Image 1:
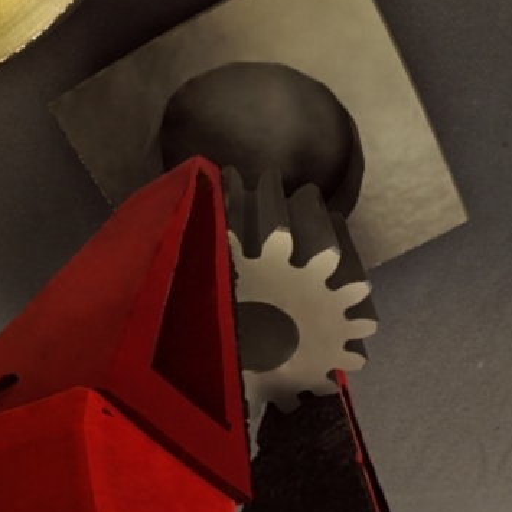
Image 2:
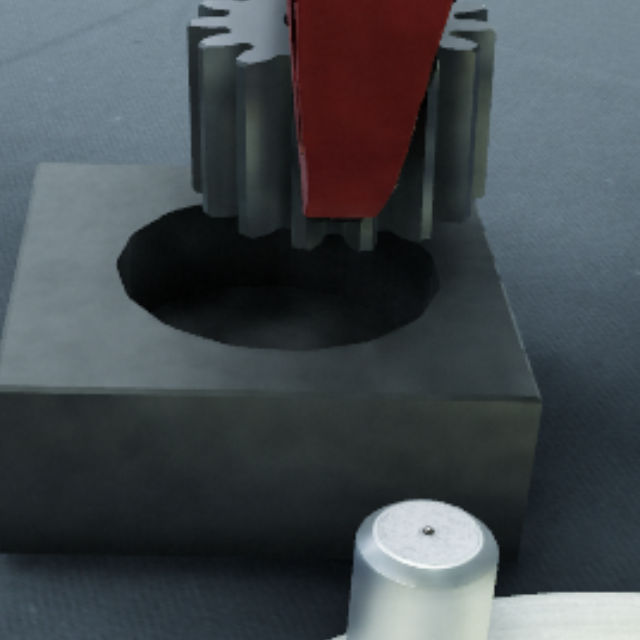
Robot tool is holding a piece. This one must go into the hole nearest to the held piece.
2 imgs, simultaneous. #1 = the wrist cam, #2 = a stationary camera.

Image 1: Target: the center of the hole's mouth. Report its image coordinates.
[253, 171]
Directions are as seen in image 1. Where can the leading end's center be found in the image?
[248, 259]
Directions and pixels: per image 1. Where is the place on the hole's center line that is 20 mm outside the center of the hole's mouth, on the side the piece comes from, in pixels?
[249, 217]
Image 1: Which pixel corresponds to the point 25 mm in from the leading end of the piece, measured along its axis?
[250, 337]
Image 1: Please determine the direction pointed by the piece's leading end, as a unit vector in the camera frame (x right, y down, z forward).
[-0.04, -0.28, 0.96]
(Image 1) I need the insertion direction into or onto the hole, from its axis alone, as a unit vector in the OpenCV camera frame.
[0.01, -0.30, 0.95]
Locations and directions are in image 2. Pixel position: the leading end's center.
[337, 188]
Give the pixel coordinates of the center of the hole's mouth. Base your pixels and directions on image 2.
[278, 267]
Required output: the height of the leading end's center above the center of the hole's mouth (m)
0.0053 m
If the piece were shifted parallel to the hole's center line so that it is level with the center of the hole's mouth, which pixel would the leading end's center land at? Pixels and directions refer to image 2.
[335, 220]
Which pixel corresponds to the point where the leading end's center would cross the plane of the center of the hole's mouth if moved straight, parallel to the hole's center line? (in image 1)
[249, 246]
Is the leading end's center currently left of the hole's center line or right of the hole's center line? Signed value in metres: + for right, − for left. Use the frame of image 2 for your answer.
0.0077
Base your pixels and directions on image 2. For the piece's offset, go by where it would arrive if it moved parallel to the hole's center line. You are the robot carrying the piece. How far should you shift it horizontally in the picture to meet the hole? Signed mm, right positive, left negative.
-7.7 mm
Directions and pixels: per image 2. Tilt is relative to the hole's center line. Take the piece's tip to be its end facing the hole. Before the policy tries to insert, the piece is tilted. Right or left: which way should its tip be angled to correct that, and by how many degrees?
Left, 3 degrees
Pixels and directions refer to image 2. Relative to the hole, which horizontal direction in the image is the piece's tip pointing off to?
Right
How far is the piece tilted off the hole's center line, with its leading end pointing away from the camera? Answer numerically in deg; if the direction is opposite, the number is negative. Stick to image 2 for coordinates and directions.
0
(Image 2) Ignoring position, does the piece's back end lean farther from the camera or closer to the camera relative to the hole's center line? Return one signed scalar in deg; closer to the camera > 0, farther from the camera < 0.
0
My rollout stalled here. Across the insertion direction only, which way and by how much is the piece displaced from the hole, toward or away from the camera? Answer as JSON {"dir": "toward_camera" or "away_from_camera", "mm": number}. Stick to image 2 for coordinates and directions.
{"dir": "away_from_camera", "mm": 15.6}
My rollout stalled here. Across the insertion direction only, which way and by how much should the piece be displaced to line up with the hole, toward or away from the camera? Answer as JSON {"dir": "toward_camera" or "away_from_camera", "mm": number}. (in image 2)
{"dir": "toward_camera", "mm": 15.6}
